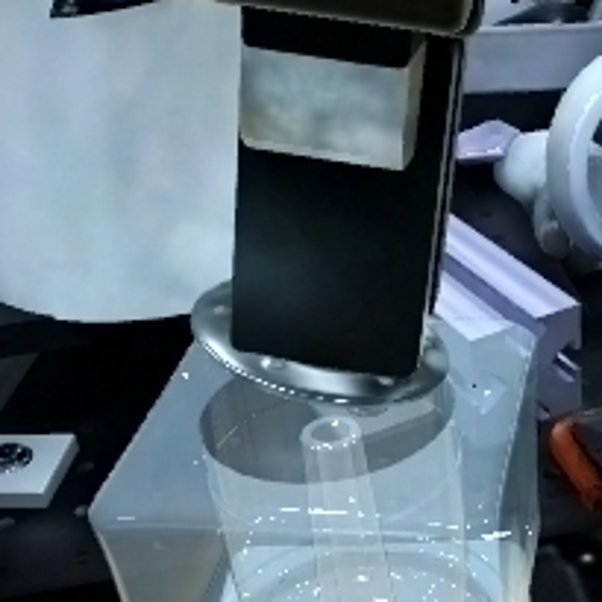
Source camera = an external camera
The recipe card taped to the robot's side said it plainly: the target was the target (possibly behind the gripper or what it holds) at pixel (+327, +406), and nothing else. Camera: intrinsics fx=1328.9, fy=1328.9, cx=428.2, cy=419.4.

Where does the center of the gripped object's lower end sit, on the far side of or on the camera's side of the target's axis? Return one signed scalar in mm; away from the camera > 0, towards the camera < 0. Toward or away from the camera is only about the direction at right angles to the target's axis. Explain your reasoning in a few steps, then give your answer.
Leading end at (321, 340), target at (327, 406)
Gap along the axis ≈ 7.0 mm
Pushed straight on, it lands at (328, 389)
Its miss has a component of 17.2 px away from the camera
Scale that way ≈ 4.24 px/mm
Offset = 17.2 / 4.24 = 4.1 mm
So: +4.1

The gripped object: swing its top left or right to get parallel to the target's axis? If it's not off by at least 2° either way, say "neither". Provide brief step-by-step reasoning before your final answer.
Leading end at (321, 340)
10 mm back along its center line: (337, 266)
If it were straight, that would be at (310, 266)
The difference has a component of 27.1 px right
At about 8.55 px/mm, that's 27.1 / 8.55 = 3.2 mm
Its top leans asin(3.2 / 10) = 19° that way, so its leading end points left
So: left
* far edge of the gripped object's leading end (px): (312, 282)
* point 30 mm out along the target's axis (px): (291, 175)
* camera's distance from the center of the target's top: 16.2 cm
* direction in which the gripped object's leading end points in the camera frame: [-0.23, 0.84, 0.49]
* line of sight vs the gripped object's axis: 63°
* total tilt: 18°
